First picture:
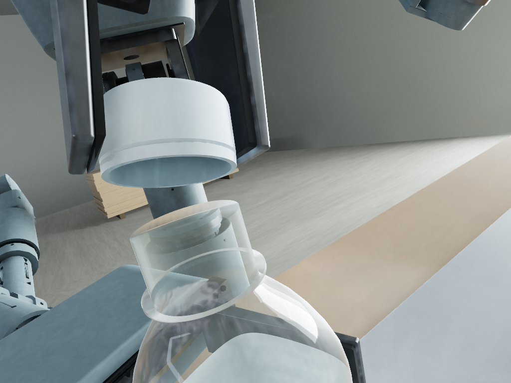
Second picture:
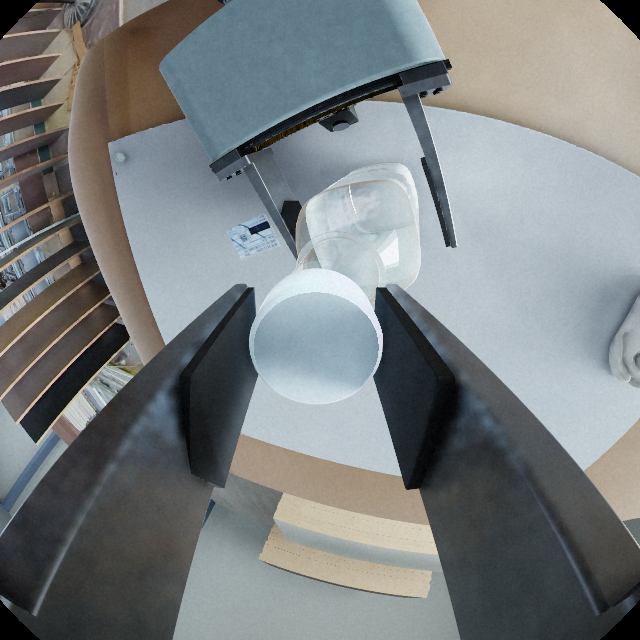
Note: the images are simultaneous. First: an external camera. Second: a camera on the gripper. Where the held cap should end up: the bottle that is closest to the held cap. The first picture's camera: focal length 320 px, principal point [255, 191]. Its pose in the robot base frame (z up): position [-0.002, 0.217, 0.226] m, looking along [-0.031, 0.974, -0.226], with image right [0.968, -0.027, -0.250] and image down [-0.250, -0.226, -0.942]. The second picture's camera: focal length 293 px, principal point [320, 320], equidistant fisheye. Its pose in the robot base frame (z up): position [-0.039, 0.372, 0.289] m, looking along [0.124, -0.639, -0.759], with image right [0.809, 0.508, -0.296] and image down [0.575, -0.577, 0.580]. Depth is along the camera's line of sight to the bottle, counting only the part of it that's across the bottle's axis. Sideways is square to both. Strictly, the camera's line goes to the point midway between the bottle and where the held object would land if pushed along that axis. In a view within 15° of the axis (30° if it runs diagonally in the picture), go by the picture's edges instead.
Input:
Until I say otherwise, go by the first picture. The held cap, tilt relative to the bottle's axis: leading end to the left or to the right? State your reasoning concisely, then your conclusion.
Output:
Leading end at [172, 174]
20 mm back along its center line: [166, 109]
If it were straight, that would be at [150, 104]
The difference has a component of 14.3 px to the right
At about 3.58 px/mm, that's 14.3 / 3.58 = 4.0 mm
Its back end leans asin(4.0 / 20) = 12° that way, so its leading end points to the left
Answer: Left
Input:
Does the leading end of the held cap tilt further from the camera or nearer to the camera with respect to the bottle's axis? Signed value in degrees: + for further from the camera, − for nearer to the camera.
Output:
-20
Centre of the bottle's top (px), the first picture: [185, 219]
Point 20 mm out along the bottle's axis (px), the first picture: [164, 154]
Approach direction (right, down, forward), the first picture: [0.25, 0.94, 0.23]
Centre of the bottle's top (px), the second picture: [327, 300]
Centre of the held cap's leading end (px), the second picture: [316, 323]
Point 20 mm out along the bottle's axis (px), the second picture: [309, 333]
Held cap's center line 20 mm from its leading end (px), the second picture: [316, 352]
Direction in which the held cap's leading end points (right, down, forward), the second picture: [0.00, -0.38, 0.93]
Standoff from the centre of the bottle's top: 14.1 mm
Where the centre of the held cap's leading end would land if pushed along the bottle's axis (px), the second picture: [328, 301]
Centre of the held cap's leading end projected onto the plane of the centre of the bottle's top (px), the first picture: [187, 218]
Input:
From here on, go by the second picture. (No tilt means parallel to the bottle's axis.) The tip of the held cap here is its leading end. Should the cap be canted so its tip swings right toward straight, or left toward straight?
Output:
Right
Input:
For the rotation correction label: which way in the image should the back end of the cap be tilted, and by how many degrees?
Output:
Left, 10°
